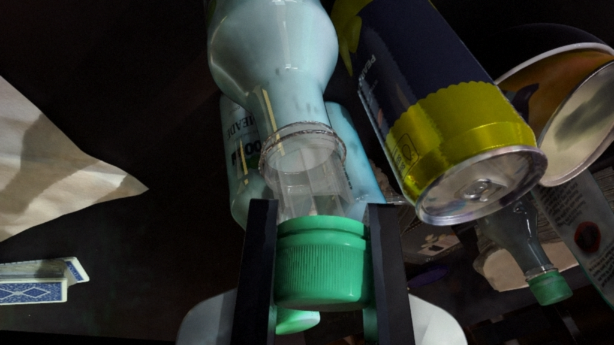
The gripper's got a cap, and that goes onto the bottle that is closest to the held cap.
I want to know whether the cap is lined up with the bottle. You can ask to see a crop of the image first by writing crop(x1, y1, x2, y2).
crop(230, 170, 400, 340)
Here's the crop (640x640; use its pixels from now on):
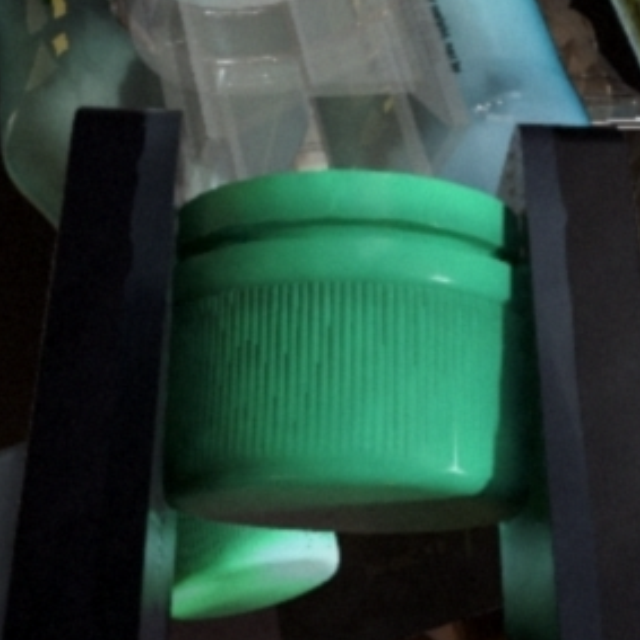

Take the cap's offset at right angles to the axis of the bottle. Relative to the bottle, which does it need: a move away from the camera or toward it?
toward

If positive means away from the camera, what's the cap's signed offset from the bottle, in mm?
+3.6 mm

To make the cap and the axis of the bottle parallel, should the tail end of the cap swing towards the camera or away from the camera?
Towards

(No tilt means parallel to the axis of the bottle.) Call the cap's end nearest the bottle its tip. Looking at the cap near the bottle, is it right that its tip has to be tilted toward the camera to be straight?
No

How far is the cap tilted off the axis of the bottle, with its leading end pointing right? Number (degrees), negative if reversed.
15
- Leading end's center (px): (346, 230)
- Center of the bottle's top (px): (328, 161)
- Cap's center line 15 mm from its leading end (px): (345, 447)
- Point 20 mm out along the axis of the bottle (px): (403, 434)
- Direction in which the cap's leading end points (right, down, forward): [0.03, -0.89, 0.46]
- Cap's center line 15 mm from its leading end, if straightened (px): (402, 433)
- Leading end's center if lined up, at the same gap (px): (341, 207)
